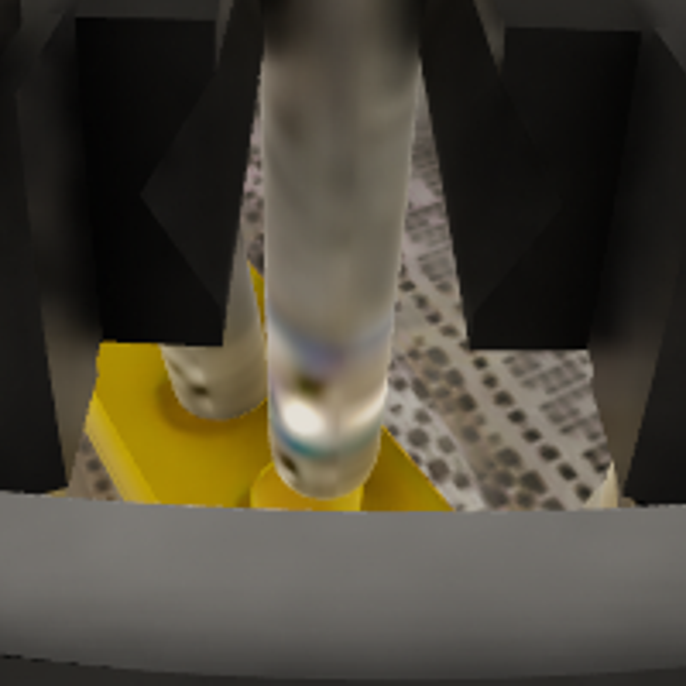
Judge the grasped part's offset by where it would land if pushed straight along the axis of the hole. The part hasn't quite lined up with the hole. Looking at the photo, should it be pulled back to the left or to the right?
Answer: It should be pulled back to the left.
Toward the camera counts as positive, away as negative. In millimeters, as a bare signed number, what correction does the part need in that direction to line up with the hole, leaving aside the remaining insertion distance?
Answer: 2
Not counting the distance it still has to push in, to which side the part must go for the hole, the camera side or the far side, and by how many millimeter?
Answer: To the camera side, 2 mm.
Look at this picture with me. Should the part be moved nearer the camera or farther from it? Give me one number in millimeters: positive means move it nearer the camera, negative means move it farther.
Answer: +2 mm
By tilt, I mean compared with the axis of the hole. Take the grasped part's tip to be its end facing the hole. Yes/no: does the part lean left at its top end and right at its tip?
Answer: no
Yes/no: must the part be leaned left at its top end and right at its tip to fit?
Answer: yes
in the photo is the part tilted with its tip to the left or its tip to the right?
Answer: left
